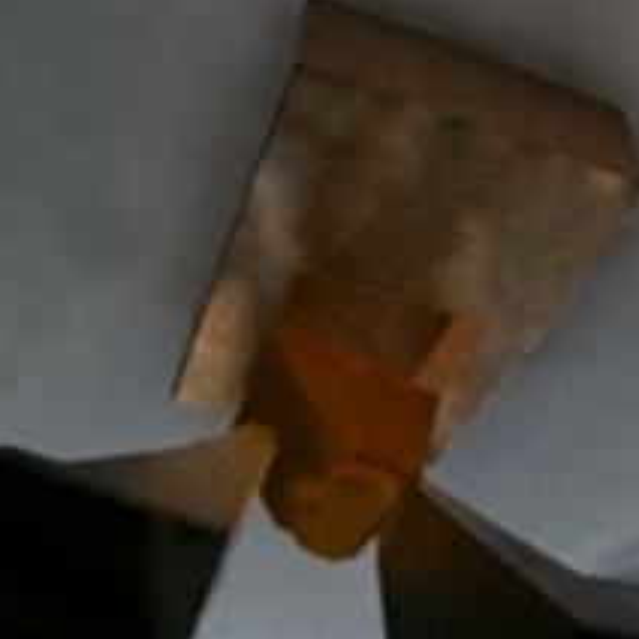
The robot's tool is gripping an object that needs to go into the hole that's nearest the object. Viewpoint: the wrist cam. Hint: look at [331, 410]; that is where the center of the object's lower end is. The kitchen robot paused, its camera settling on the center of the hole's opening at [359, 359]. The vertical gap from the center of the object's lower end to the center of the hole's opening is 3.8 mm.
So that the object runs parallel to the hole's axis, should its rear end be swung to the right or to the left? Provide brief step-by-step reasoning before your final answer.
Leading end at [331, 410]
20 mm back along its center line: [303, 491]
If it were straight, that would be at [324, 500]
The difference has a component of 20.7 px to the left
At about 5.73 px/mm, that's 20.7 / 5.73 = 3.6 mm
Its rear end leans asin(3.6 / 20) = 10° that way, so its leading end points to the right
So: right
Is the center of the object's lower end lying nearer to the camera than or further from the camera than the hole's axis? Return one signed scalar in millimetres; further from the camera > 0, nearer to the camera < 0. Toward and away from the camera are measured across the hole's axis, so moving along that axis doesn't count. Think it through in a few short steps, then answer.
Leading end at [331, 410], hole at [359, 359]
Gap along the axis ≈ 3.8 mm
Pushed straight in, it lands at [332, 395]
Its miss has a component of 37.2 px further from the camera
Scale that way ≈ 3.33 px/mm
Offset = 37.2 / 3.33 = 11.2 mm
So: +11.2
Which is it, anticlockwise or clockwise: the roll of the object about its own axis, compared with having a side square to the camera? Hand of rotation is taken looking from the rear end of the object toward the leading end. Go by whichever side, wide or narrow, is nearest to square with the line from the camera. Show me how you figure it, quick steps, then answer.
Across its leading end, its midline runs from [254, 376] to [406, 443]
Square to the camera, that would run from [252, 383] to [411, 436]
So it's rolled about 8° clockwise
So: clockwise
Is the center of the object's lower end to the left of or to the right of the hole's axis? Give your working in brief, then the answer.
Leading end at [331, 410], hole at [359, 359]
Gap along the axis ≈ 3.8 mm
Pushed straight in, it lands at [332, 395]
Its miss has a component of 24.4 px to the left
Scale that way ≈ 5.33 px/mm
Offset = 24.4 / 5.33 = 4.6 mm
So: left
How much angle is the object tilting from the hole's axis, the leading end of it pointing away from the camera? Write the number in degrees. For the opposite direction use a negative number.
+5
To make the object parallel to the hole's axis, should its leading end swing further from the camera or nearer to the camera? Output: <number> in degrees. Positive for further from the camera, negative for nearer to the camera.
-5
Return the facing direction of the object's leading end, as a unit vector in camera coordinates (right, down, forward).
[0.22, -0.57, 0.79]
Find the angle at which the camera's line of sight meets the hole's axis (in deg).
50°
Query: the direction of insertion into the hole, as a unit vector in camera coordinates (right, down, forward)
[0.05, -0.66, 0.75]
